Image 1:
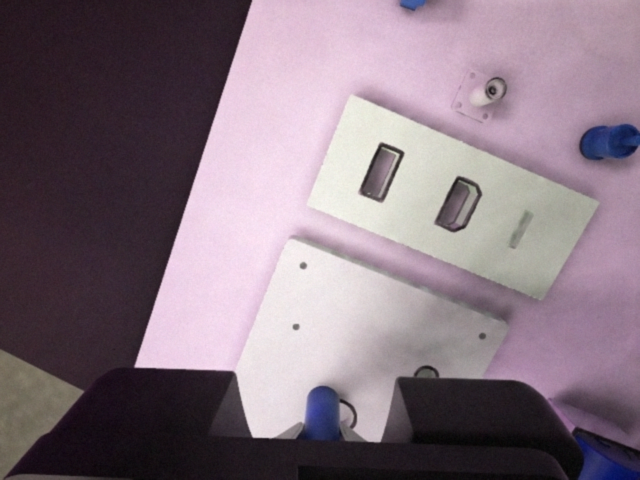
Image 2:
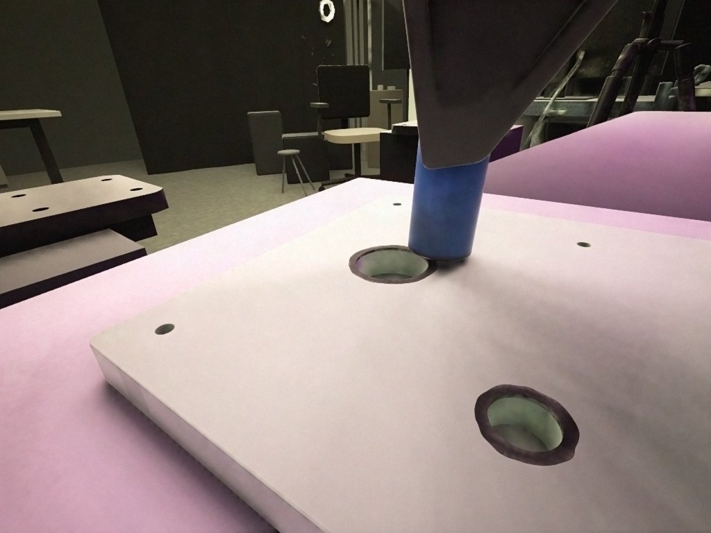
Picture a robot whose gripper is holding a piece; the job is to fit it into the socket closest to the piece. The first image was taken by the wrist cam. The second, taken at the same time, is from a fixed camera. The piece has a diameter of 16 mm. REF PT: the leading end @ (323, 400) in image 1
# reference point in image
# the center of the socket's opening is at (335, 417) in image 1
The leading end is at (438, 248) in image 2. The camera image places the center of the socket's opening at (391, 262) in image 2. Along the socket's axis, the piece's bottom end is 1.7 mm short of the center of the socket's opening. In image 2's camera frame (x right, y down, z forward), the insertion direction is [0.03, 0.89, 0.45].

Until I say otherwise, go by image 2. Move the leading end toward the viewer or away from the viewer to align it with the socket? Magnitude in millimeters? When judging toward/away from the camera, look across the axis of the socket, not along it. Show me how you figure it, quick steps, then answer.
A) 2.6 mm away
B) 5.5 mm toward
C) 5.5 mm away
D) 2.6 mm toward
Image 2: leading end at (438, 248), socket at (391, 262)
Image 1: leading end at (323, 400), socket at (335, 417)
Let g be the gap along the axis, d the offset away from image 2's camera, and s the offset to the right in image 2
s ≈ 11.7 mm
In image 2 it looks 3.6 mm out along the axis: 0.9 g + 0.44 d - 0.03 s = 3.6
In image 1 it looks -5.6 mm across the axis (right is positive): -1.0 d - 0.01 s = -5.6
Solving: g = 1.7 mm, d = 5.5 mm
Answer: B
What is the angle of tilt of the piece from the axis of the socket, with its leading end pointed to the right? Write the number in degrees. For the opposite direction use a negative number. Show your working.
Leading end at (438, 248)
10 mm back along its center line: (444, 211)
If it were straight, that would be at (441, 211)
The difference has a component of 2.6 px to the right
At about 4.21 px/mm, that's 2.6 / 4.21 = 0.6 mm
Its back end leans asin(0.6 / 10) = 3° that way, so its leading end points to the left
Answer: -3
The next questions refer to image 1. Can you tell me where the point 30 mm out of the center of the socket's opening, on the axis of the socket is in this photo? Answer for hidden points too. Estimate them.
(337, 469)
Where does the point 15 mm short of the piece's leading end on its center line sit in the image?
(322, 420)
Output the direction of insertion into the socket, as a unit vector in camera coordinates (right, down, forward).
[0.01, -0.22, 0.98]
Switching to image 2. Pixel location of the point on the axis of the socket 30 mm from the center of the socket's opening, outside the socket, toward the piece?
(393, 135)
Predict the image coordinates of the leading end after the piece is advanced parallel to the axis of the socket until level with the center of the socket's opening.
(438, 255)
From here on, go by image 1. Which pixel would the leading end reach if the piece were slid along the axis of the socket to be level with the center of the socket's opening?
(323, 397)
